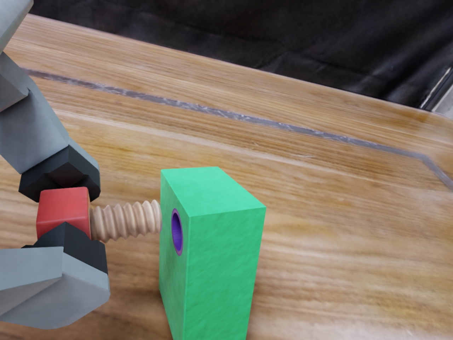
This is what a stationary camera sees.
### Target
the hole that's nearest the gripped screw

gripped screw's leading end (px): (159, 216)
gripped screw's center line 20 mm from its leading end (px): (95, 225)
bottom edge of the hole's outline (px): (178, 251)
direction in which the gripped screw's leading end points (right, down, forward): [0.90, -0.07, 0.44]
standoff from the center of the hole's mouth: 7 mm
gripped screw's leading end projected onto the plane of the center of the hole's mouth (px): (180, 214)
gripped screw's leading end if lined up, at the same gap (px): (157, 234)
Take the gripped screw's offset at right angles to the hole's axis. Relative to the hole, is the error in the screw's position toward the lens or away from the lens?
Toward the lens
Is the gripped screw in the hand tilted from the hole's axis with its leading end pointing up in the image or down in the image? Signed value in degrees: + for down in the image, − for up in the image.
-1.1
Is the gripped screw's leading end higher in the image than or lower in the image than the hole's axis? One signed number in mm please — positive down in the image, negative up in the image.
-6
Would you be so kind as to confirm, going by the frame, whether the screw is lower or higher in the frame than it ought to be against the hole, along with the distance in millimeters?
Higher, 6 mm
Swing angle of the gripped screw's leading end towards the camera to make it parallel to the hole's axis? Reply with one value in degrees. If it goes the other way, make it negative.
1.0
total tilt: 1.5°
